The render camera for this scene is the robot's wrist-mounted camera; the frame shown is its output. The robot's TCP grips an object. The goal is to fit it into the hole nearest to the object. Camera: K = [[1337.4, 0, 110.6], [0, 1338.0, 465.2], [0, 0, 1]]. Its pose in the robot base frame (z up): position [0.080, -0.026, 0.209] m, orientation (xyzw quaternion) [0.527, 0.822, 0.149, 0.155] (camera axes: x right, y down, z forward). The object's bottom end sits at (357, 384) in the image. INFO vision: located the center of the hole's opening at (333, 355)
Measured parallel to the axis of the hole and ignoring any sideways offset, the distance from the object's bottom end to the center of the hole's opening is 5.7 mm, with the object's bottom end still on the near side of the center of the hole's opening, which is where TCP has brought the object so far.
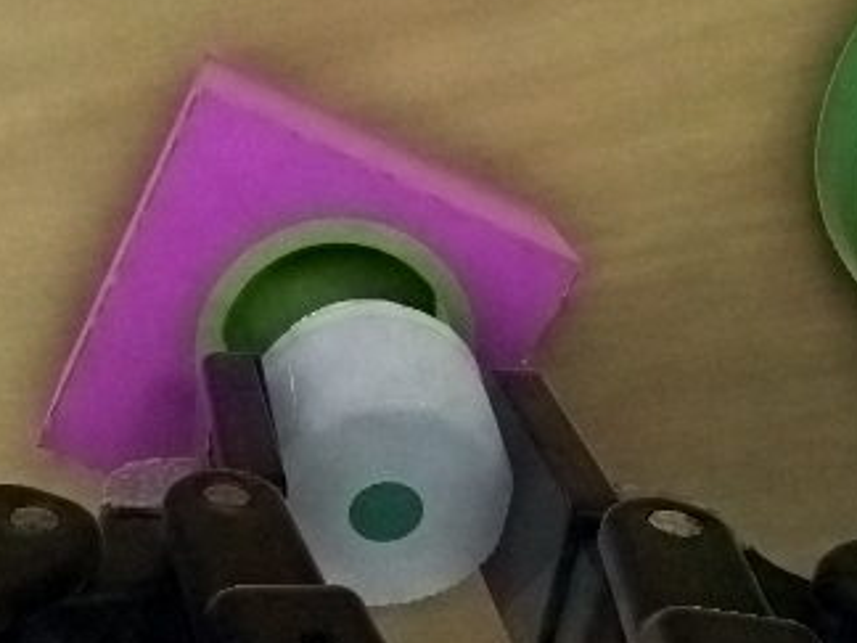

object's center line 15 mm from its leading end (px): (371, 446)
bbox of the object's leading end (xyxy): [261, 298, 454, 462]
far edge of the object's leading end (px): (370, 461)
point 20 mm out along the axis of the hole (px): (342, 409)
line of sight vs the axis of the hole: 20 deg
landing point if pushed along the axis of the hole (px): (354, 369)
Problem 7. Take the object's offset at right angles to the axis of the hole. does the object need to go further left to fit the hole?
yes
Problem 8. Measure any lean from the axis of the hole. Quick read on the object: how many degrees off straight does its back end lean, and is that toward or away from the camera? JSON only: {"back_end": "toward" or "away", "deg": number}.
{"back_end": "away", "deg": 11}
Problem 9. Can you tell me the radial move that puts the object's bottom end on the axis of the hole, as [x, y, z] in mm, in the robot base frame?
[-0.6, -3.4, 0.0]
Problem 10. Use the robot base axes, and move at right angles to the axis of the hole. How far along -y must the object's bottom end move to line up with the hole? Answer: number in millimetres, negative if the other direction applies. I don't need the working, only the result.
3.4
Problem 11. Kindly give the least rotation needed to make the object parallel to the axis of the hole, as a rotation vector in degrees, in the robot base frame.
[7, -8, 0]
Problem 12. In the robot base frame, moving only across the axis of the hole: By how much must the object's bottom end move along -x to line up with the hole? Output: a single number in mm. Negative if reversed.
0.6
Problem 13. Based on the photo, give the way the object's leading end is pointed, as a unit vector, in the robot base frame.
[-0.14, -0.13, -0.98]
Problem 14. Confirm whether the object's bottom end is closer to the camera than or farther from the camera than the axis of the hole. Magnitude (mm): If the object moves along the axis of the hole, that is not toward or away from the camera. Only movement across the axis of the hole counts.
2.5 mm farther
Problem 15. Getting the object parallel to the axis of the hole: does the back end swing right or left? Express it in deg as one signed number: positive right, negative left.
-1
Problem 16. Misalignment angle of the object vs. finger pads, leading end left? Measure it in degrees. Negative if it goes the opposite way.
-1
